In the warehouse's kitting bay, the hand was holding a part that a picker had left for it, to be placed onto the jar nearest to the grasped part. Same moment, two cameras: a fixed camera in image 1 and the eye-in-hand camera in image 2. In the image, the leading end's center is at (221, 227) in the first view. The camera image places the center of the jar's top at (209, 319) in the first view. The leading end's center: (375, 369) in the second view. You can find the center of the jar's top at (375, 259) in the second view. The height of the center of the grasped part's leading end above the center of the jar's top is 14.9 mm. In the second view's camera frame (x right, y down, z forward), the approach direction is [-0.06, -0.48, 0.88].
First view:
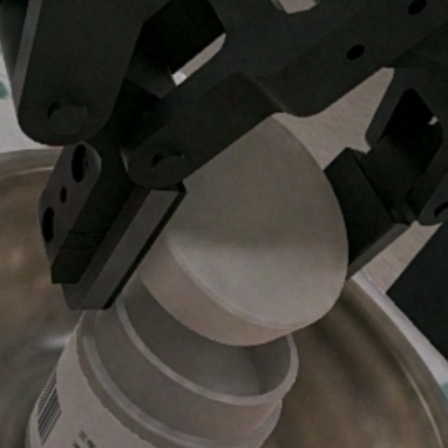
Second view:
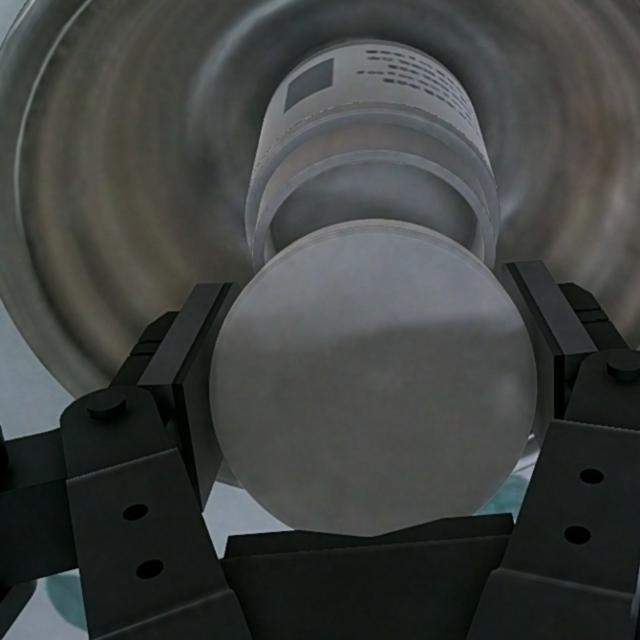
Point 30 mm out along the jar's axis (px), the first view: (281, 210)
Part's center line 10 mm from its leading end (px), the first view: (251, 208)
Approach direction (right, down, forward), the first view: [-0.44, 0.76, 0.48]
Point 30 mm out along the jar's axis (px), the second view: (379, 372)
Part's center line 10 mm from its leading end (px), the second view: (374, 386)
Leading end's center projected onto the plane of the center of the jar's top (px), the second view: (373, 315)
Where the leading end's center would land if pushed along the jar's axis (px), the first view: (190, 278)

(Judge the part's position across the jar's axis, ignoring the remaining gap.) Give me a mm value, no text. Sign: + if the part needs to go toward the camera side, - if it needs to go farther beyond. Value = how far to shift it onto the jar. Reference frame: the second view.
12

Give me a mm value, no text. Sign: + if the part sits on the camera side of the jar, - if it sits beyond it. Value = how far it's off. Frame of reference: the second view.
-12

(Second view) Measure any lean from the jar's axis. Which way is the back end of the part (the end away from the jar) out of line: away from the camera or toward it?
Toward it

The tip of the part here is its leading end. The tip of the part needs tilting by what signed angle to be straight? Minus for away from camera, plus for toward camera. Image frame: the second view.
+25.5°

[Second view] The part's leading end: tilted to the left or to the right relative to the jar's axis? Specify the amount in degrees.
1.1° right

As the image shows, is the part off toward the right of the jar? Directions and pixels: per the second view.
No

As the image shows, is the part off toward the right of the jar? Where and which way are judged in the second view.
No

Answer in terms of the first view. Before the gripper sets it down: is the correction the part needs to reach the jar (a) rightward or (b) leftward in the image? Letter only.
a

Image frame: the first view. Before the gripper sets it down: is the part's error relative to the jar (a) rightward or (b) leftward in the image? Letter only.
b
